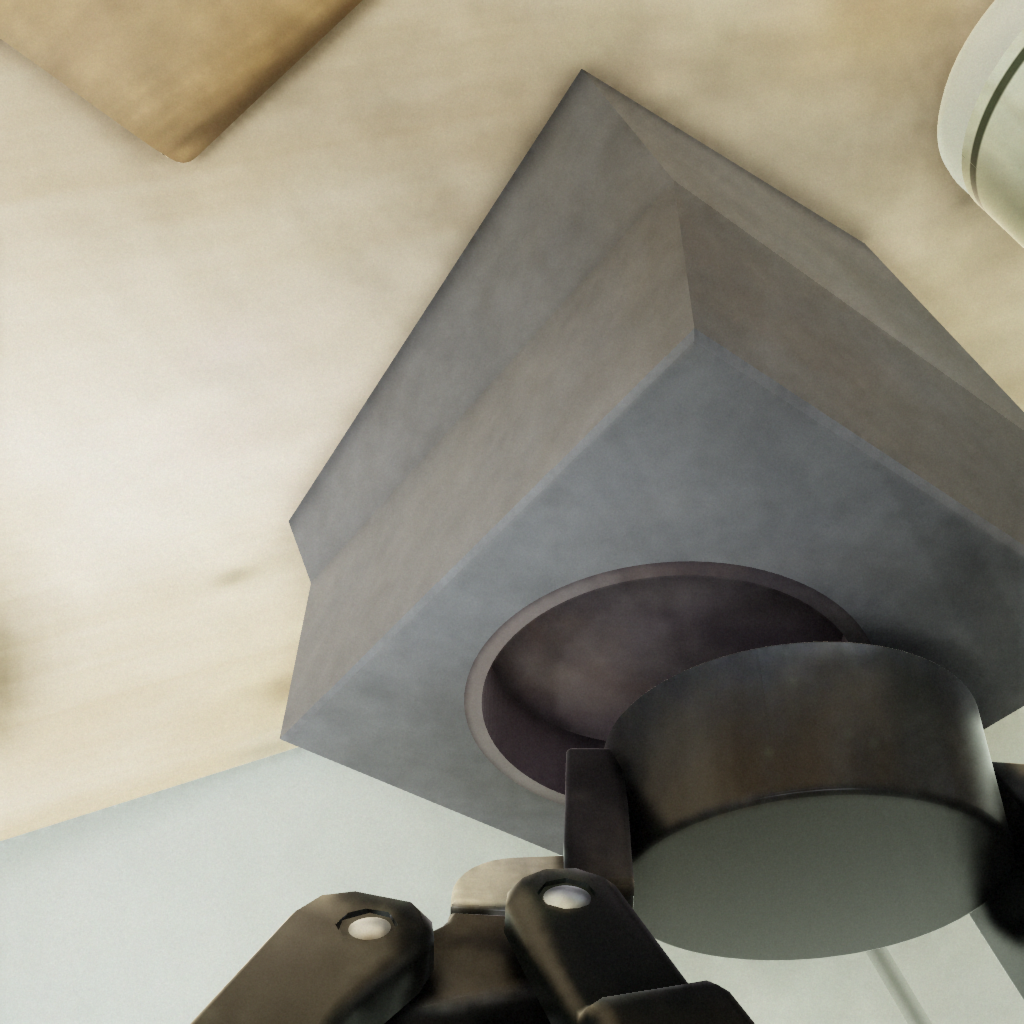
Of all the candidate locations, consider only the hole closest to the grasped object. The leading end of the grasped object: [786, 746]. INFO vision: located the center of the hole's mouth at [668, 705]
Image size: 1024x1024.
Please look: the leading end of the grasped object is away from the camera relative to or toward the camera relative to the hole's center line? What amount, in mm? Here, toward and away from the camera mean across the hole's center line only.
away, 4 mm
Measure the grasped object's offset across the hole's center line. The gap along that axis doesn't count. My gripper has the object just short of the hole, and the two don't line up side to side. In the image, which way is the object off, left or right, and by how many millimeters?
Right, 15 mm
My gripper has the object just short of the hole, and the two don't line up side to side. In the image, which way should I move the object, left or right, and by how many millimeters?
Left, 15 mm
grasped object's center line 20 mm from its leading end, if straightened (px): [808, 881]
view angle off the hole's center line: 53°
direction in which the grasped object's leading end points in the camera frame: [0.00, -0.75, 0.66]
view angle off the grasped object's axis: 60°
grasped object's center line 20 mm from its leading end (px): [810, 888]
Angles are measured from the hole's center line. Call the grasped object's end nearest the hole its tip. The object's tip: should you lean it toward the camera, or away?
away
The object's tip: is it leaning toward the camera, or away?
toward
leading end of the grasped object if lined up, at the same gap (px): [670, 739]
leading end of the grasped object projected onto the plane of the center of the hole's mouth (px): [780, 712]
